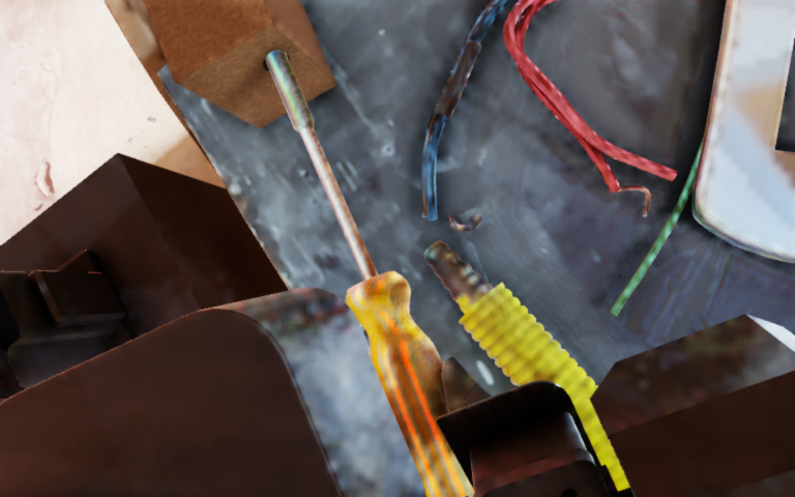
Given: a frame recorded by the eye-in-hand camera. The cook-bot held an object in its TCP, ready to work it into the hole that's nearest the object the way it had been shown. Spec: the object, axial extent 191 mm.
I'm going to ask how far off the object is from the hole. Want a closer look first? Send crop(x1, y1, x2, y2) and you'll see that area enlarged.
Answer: crop(200, 10, 320, 130)
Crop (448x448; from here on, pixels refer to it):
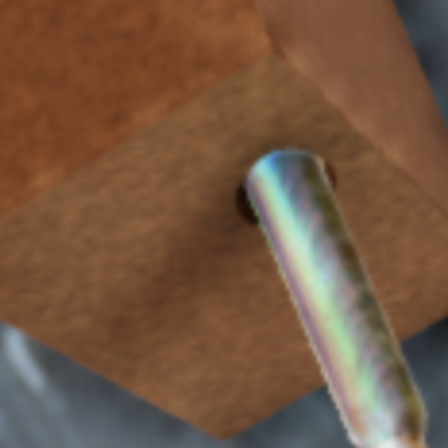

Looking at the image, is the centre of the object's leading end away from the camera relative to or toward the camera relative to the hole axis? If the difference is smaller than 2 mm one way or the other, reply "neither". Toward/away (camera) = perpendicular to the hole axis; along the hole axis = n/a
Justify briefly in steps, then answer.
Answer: Leading end at (282, 172), hole at (286, 191)
Gap along the axis ≈ 1.9 mm
Pushed straight in, it lands at (275, 157)
Its miss has a component of 36.5 px toward the camera
Scale that way ≈ 5.32 px/mm
Offset = 36.5 / 5.32 = 6.9 mm
Final answer: toward

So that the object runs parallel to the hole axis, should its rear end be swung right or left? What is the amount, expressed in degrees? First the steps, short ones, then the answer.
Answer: Leading end at (282, 172)
30 mm back along its center line: (382, 413)
If it were straight, that would be at (381, 412)
The difference has a component of 0.7 px right
At about 9.5 px/mm, that's 0.7 / 9.5 = 0.1 mm
Its rear end leans asin(0.1 / 30) = 0° that way
Final answer: 0 degrees
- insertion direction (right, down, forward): [-0.39, -0.91, 0.17]
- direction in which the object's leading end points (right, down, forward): [-0.39, -0.91, 0.15]
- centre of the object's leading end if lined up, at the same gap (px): (292, 206)
